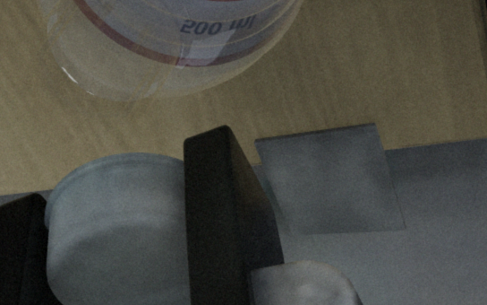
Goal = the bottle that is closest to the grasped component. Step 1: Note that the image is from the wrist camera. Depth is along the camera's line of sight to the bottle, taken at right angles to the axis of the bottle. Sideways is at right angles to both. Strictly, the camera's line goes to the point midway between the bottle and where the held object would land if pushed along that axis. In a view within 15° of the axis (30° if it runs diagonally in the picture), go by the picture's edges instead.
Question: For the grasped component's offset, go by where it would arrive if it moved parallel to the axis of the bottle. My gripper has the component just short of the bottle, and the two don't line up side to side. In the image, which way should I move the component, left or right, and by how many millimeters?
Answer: Left, 19 mm

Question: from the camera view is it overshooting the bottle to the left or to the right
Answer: to the right

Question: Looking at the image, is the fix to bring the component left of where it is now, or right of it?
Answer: The fix is to bring it left.

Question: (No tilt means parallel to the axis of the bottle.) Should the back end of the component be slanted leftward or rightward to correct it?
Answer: It should be slanted leftward.

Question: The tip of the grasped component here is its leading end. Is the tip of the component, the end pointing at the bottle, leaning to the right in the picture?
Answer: No

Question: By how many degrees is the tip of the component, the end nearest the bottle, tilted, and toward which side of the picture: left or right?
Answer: 17.9° to the left
